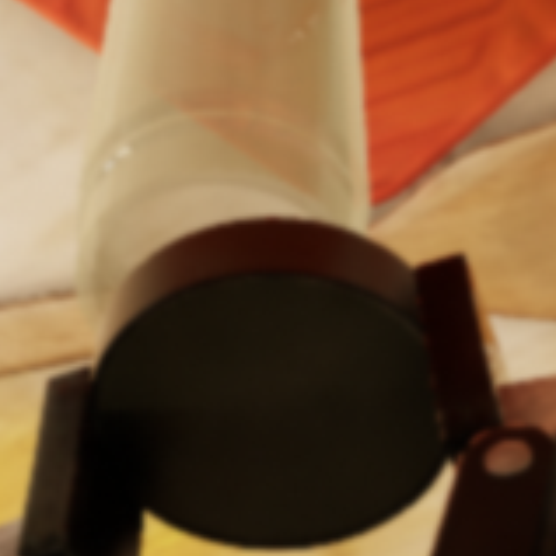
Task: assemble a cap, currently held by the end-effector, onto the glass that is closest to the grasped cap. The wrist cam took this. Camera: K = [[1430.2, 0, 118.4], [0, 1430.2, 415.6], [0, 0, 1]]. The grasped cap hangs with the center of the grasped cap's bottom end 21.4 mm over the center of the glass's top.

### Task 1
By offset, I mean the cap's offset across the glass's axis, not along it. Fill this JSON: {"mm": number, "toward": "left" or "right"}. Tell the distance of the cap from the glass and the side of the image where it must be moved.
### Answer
{"mm": 8, "toward": "left"}
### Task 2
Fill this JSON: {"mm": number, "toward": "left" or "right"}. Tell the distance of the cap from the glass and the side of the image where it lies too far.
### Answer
{"mm": 8, "toward": "right"}
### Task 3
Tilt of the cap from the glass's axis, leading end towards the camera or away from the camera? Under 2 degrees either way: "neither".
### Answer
away
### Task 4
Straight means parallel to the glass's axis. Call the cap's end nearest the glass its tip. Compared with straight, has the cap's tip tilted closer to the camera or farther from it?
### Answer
Farther from the camera.
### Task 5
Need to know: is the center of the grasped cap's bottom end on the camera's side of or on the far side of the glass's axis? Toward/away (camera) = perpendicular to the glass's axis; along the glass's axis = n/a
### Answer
camera's side
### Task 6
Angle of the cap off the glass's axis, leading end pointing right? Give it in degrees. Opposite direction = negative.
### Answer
0
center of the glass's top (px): (217, 288)
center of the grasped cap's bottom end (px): (272, 366)
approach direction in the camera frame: [0.09, -0.71, 0.70]
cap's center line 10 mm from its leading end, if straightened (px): (271, 416)
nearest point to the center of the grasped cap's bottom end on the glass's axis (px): (212, 384)
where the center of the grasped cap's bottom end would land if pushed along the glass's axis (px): (273, 269)
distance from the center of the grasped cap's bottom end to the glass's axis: 9 mm
